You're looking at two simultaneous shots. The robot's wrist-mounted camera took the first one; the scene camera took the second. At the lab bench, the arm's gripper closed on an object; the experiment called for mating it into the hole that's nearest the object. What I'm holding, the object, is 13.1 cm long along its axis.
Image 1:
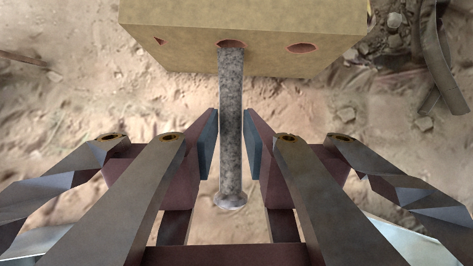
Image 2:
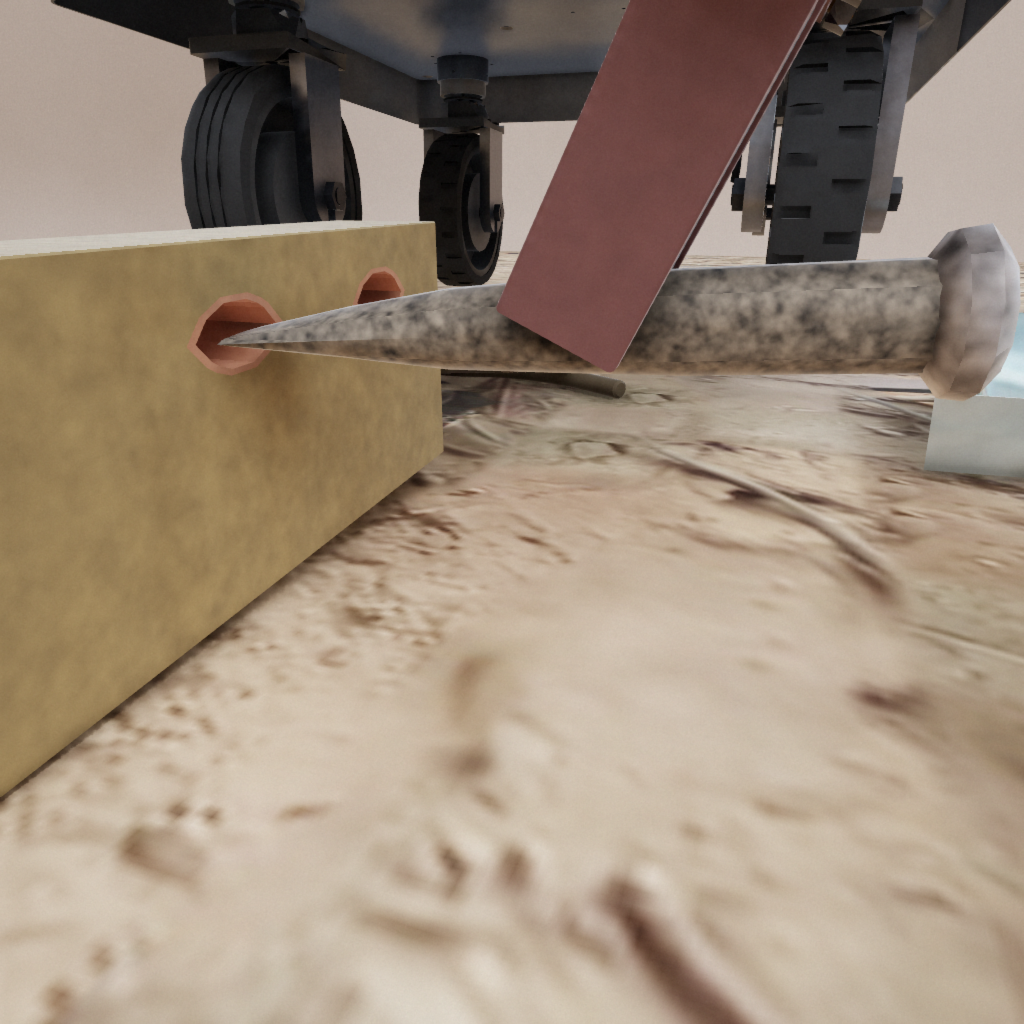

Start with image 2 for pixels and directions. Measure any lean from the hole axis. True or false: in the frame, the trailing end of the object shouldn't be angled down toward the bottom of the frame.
False
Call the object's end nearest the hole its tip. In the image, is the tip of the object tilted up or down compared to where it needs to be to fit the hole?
down
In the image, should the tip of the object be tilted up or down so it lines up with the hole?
up
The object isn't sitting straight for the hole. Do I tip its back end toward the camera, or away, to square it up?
Toward
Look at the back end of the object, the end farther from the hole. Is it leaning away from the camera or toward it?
Away
